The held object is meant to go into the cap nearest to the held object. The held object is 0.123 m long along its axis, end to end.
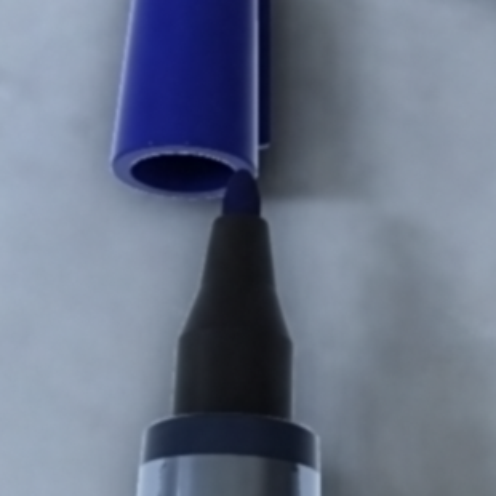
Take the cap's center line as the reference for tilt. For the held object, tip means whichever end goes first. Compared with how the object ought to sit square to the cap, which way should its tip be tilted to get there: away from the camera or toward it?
Toward it

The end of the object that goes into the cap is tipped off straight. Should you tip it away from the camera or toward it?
toward

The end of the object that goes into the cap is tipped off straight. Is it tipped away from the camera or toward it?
away

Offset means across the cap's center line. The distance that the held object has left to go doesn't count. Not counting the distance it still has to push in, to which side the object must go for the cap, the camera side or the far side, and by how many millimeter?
To the far side, 9.4 mm.

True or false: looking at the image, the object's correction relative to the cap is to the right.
False

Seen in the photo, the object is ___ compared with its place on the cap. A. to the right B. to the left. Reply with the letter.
A
